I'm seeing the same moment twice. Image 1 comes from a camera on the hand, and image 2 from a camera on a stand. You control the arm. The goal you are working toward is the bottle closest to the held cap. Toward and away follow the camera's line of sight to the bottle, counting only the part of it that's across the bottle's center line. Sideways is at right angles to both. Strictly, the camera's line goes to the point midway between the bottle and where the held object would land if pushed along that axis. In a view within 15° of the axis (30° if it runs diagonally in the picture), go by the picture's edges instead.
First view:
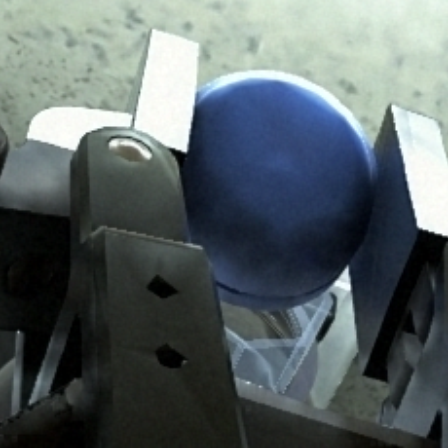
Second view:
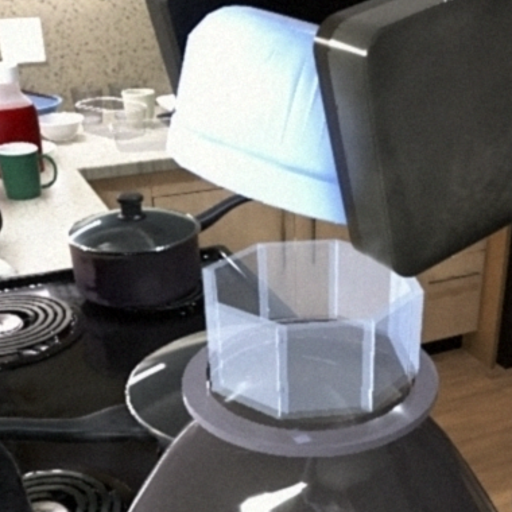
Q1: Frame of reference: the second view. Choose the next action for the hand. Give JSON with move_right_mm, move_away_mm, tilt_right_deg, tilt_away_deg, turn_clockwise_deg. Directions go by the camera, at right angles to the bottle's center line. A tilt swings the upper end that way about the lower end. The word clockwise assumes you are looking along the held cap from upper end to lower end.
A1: {"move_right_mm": -0.9, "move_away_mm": 3.5, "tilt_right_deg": -15, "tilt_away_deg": -6, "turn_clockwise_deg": 0}
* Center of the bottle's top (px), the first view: (249, 274)
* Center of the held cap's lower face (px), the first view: (254, 205)
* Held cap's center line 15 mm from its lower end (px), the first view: (281, 152)
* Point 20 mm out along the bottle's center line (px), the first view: (293, 181)
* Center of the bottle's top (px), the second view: (309, 279)
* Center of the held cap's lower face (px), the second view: (317, 185)
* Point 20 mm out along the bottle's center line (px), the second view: (308, 106)
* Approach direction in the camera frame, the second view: [-0.01, 0.87, 0.50]
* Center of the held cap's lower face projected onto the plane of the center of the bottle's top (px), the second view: (317, 291)
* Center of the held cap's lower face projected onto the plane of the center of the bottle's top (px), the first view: (228, 263)

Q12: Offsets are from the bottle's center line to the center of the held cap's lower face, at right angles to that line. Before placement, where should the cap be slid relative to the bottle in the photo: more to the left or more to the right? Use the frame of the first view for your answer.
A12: It should be slid more to the right.

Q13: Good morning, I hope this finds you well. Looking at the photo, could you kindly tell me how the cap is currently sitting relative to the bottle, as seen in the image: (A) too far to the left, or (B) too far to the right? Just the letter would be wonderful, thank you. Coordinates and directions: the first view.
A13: A
